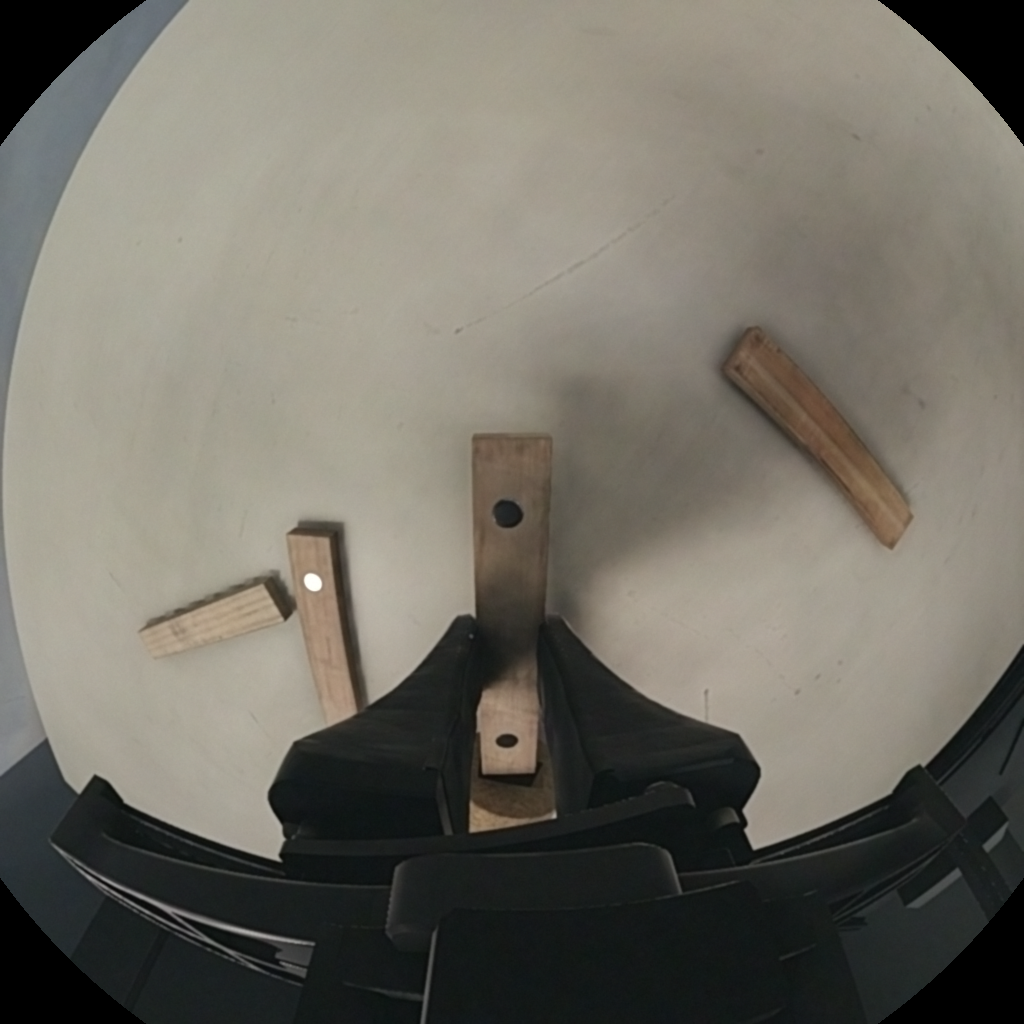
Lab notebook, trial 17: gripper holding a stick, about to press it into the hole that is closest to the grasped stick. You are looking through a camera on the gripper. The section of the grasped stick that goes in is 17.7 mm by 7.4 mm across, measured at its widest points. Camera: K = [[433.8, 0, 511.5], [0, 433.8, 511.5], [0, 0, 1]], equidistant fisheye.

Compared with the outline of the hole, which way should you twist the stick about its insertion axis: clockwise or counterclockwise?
Twist it clockwise.
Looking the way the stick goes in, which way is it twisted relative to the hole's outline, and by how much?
Counterclockwise, 5°
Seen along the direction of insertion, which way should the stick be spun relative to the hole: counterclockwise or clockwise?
It should be spun clockwise.
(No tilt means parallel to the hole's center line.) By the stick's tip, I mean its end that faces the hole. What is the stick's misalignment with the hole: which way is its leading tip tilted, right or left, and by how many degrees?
Right, 13 degrees
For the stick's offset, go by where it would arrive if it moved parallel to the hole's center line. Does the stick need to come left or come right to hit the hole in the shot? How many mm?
Right, 1.6 mm
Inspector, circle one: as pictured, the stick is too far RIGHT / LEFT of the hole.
Left
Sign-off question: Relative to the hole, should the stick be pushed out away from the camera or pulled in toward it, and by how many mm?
Out away from the camera, 2.9 mm
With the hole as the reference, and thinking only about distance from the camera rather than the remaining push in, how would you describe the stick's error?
Closer to the camera than the target
